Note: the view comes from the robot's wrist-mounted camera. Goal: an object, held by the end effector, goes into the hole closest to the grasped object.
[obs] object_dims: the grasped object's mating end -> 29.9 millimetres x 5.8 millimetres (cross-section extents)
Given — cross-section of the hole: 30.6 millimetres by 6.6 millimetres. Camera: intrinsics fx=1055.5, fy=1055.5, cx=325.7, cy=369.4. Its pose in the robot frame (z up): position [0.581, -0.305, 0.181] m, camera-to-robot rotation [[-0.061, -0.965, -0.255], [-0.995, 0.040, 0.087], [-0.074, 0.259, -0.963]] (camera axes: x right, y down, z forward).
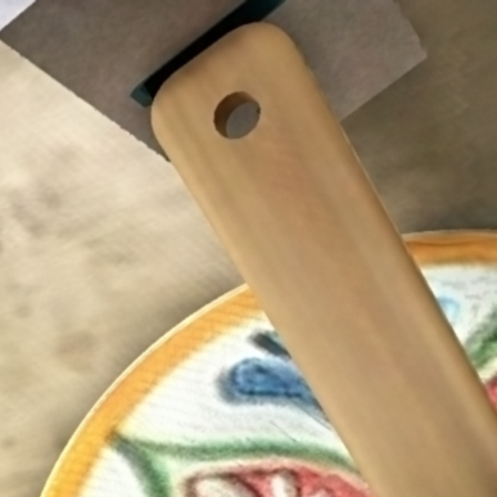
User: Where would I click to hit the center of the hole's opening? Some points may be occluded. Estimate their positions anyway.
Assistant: (211, 44)

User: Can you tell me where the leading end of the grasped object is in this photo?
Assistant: (207, 58)

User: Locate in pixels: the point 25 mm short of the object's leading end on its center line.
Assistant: (270, 169)

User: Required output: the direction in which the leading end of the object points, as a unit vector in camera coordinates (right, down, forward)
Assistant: [-0.47, -0.85, 0.23]

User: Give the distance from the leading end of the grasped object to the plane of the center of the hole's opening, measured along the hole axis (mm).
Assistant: 2.1

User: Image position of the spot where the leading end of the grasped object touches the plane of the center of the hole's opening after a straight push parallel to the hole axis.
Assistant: (202, 49)

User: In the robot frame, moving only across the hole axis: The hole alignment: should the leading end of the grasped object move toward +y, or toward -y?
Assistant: -y

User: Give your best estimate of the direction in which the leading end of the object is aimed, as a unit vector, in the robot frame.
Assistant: [0.79, 0.46, -0.41]

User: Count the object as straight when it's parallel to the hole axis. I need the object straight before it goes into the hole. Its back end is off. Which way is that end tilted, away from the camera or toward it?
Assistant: Away from the camera.

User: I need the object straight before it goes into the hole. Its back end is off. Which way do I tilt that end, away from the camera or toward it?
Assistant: Toward the camera.

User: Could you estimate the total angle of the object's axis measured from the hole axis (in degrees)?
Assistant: 7
